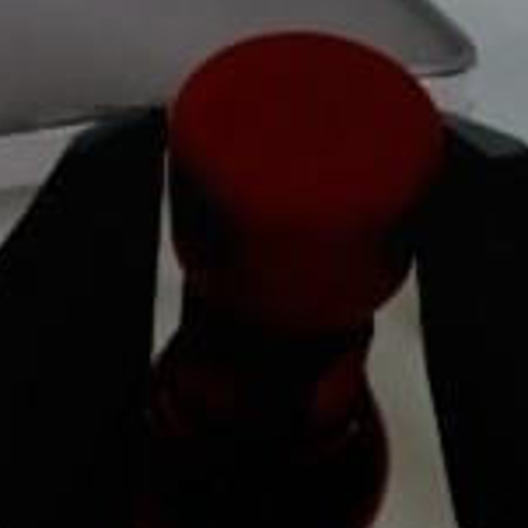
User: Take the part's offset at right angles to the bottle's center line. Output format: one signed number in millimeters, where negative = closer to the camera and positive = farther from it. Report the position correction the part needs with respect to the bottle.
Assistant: -6.1

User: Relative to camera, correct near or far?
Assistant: Near

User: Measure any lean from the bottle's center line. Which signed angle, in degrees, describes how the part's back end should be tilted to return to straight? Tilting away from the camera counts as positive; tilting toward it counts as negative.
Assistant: +11°
